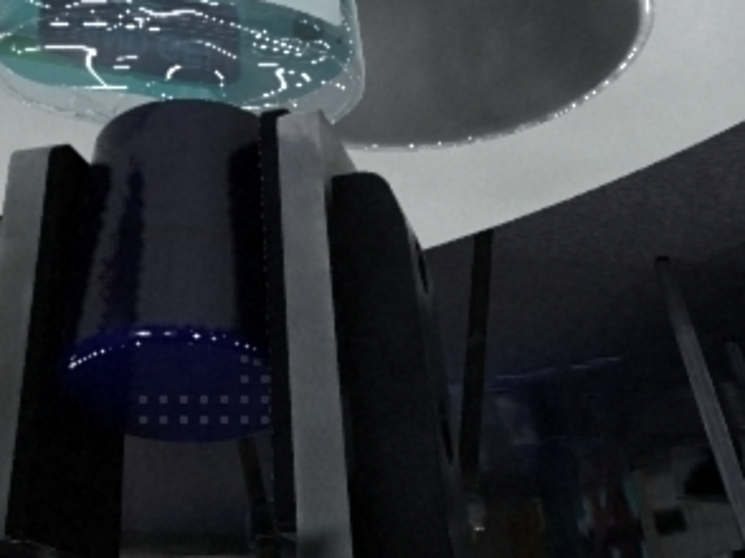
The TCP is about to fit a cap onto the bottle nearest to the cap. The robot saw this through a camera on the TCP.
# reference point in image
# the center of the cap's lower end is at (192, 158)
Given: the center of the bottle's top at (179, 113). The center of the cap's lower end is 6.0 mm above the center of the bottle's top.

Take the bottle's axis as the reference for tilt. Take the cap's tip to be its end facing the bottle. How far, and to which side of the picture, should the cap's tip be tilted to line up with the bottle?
3.8° to the left

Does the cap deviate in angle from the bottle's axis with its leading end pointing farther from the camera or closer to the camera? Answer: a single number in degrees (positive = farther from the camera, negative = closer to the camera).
9.7

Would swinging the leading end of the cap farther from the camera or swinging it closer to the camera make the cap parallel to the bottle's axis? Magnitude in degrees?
Closer, 9.7°
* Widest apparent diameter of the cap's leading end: 199 px
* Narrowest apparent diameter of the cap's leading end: 117 px
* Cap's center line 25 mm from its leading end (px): (178, 379)
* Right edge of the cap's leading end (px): (292, 163)
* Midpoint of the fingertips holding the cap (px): (186, 168)
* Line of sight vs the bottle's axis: 63.4°
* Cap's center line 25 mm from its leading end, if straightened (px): (195, 394)
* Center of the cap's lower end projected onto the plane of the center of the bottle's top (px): (192, 111)
